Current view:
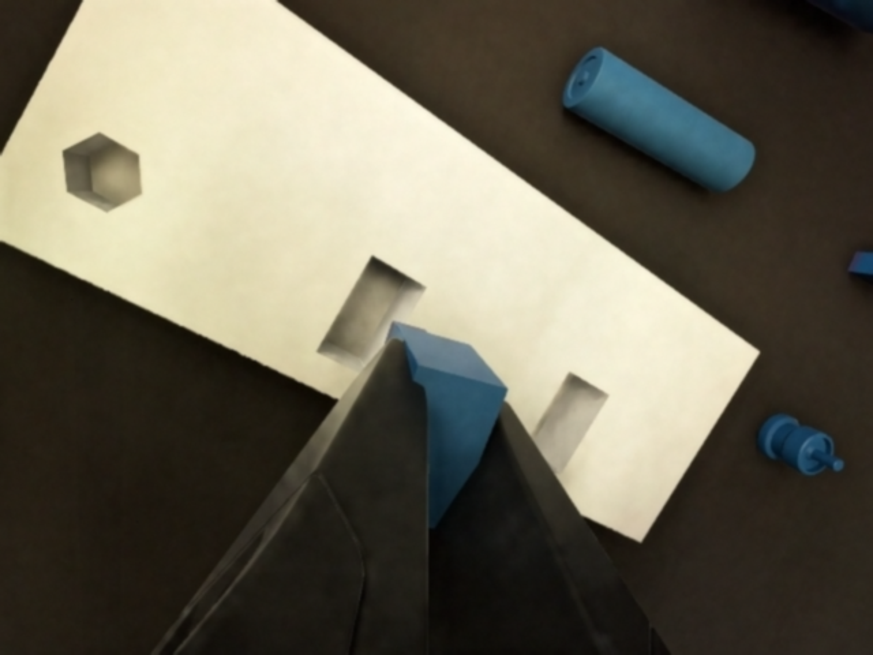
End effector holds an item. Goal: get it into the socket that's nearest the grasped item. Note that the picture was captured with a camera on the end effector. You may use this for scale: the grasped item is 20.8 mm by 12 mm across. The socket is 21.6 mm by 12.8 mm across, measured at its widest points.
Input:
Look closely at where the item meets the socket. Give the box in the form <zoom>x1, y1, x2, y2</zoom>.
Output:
<zoom>280, 180, 600, 500</zoom>
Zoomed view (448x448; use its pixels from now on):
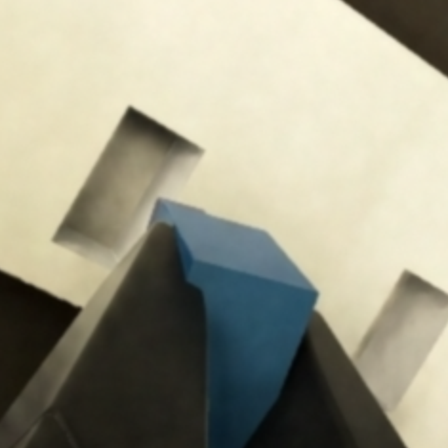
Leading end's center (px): (166, 269)
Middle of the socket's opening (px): (129, 195)
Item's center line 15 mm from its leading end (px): (191, 324)
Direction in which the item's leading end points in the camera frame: [-0.23, -0.30, 0.93]
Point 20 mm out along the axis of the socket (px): (160, 231)
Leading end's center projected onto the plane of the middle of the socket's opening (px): (134, 226)
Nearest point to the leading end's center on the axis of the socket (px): (161, 231)
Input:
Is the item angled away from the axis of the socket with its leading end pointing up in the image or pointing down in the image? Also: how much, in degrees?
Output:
4 degrees up
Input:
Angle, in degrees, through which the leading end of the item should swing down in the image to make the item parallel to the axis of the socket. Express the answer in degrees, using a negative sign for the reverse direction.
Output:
4
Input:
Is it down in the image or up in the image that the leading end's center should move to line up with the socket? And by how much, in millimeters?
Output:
4.7 mm up
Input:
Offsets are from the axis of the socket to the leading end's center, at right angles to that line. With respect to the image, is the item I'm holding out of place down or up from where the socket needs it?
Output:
down
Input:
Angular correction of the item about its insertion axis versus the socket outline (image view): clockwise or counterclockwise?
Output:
clockwise
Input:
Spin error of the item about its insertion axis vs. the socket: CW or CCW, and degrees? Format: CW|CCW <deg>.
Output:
CCW 13
